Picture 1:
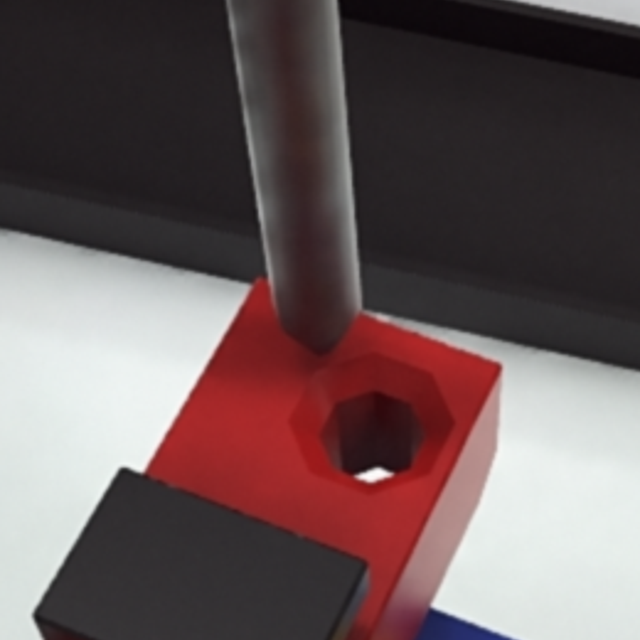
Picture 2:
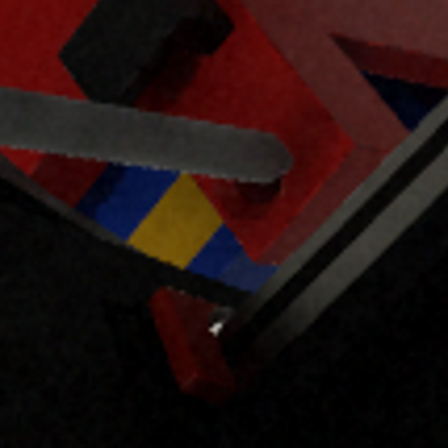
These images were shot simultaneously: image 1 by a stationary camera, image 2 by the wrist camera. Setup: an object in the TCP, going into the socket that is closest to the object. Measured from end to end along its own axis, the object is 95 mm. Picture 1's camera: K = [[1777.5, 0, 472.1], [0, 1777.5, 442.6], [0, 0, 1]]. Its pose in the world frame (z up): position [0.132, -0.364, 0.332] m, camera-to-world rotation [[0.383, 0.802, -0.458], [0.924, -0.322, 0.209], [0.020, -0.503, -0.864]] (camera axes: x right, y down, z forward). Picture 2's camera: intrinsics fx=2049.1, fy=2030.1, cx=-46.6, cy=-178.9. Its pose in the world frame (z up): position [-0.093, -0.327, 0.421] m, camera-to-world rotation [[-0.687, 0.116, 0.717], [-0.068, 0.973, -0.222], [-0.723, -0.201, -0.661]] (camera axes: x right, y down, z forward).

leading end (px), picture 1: (321, 345)
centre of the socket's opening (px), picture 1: (371, 421)
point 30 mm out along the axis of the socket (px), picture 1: (356, 161)
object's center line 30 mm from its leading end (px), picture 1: (288, 63)
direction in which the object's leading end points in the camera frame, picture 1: [-0.01, 0.52, 0.85]
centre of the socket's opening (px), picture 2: (248, 173)
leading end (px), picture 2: (287, 161)
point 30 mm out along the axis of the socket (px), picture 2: (82, 150)
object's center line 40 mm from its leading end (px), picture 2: (64, 126)
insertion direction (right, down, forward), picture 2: [0.72, 0.20, 0.66]
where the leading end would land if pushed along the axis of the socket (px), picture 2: (294, 162)
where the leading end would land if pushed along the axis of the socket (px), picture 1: (322, 354)
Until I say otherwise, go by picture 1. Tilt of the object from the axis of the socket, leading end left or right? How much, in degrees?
right, 1°
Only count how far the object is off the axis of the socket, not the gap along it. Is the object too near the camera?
No
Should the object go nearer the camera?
Yes
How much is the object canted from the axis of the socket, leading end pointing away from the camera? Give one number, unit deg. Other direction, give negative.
-1
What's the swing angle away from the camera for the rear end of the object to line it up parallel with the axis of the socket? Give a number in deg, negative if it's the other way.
-1
